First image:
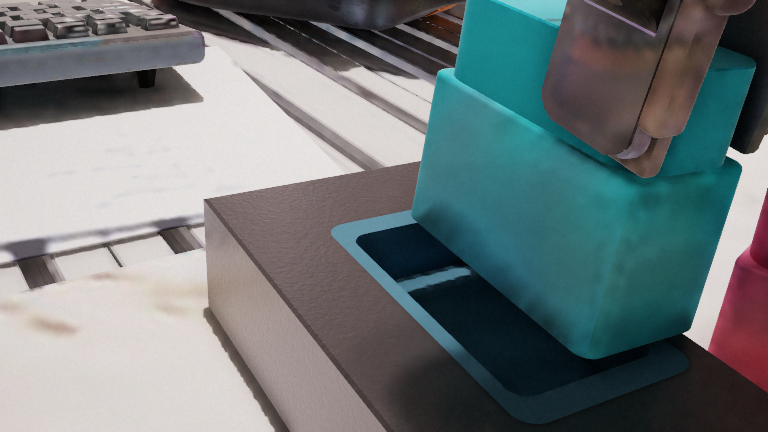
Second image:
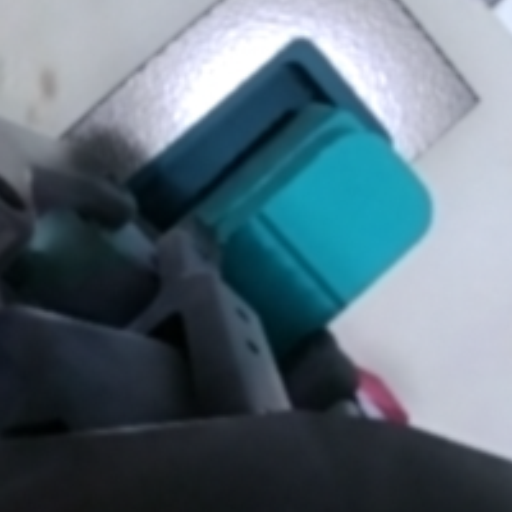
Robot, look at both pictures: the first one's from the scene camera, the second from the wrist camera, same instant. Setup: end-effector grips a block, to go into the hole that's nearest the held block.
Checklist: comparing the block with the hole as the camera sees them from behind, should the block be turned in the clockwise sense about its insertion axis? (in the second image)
Yes

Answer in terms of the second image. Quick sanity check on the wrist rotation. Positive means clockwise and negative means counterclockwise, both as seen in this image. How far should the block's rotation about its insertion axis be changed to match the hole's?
2°

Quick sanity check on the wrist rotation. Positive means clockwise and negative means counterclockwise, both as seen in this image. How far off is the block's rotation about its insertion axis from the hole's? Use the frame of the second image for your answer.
-2°

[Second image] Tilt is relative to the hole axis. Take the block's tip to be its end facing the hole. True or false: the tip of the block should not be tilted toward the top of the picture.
True

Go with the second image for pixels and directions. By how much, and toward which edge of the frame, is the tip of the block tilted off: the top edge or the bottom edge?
4° toward the top edge

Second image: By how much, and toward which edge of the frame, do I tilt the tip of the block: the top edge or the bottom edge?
4° toward the bottom edge

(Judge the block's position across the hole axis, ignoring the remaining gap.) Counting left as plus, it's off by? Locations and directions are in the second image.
-6 mm

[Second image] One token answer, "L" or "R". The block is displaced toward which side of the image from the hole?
R

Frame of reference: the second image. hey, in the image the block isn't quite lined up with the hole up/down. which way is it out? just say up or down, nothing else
down

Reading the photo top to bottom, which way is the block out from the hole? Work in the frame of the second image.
Toward the bottom
